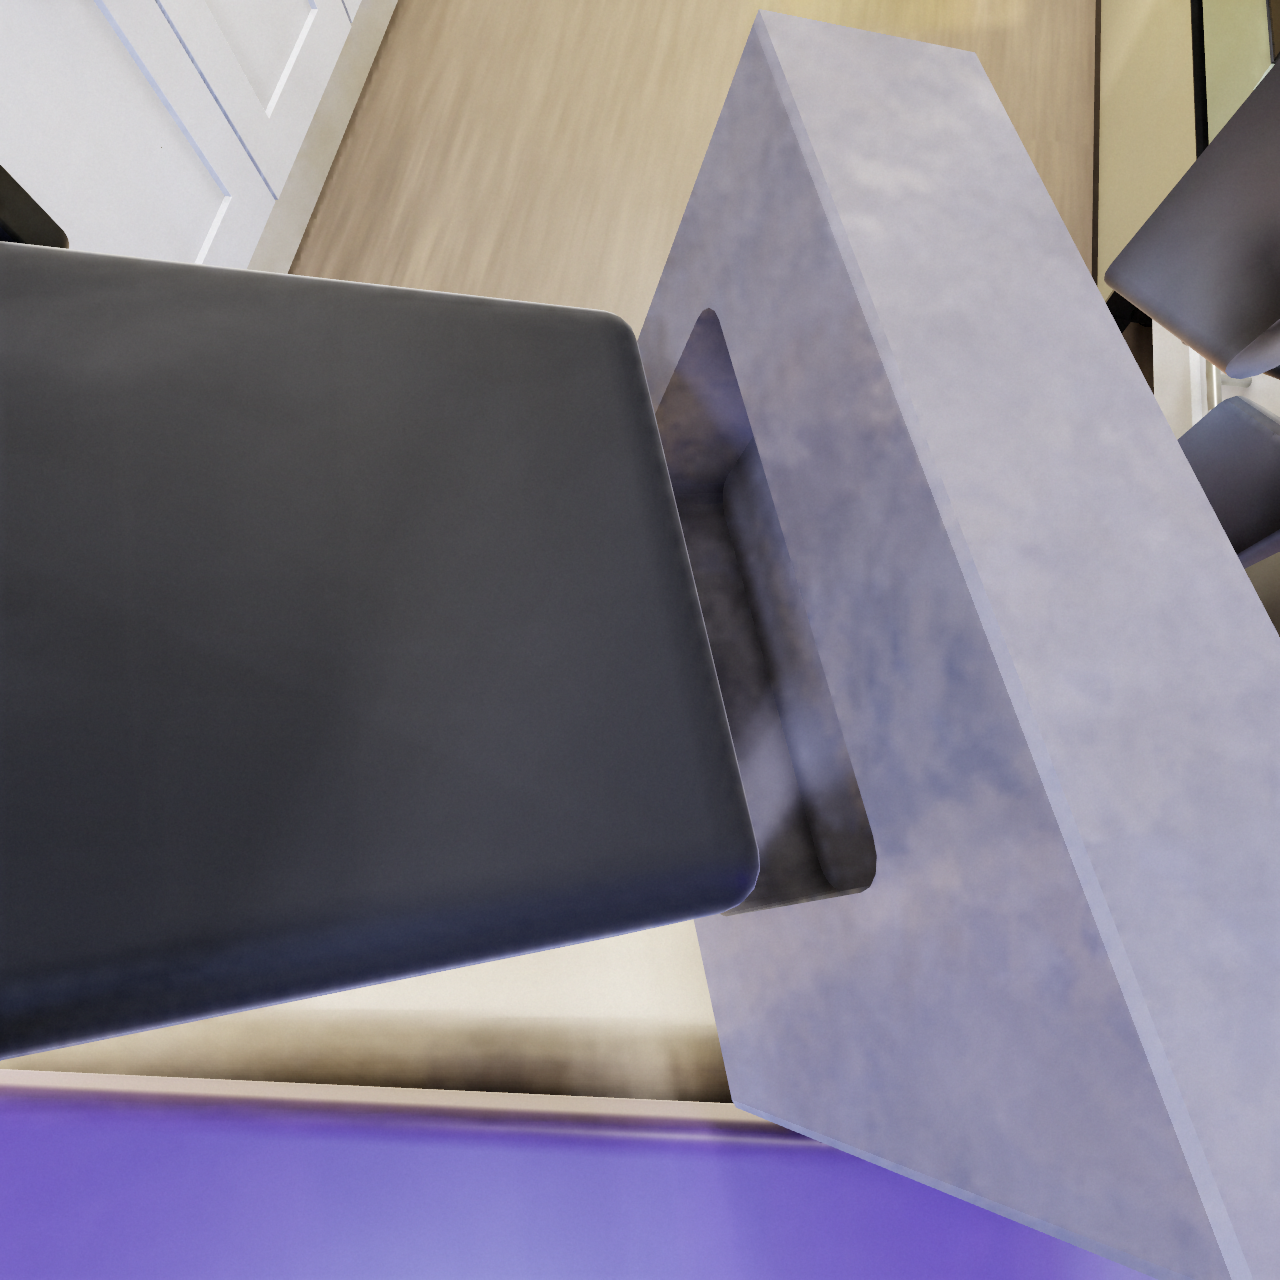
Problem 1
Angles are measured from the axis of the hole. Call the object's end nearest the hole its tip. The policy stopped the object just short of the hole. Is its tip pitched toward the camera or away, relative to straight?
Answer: Its tip is pitched away from the camera.

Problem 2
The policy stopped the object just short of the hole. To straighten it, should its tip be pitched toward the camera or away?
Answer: Its tip should be pitched toward the camera.

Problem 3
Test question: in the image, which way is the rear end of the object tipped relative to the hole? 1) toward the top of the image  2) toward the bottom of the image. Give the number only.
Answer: 1

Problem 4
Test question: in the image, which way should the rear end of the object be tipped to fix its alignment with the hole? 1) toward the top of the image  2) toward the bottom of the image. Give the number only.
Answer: 2

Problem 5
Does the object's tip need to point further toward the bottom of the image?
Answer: No
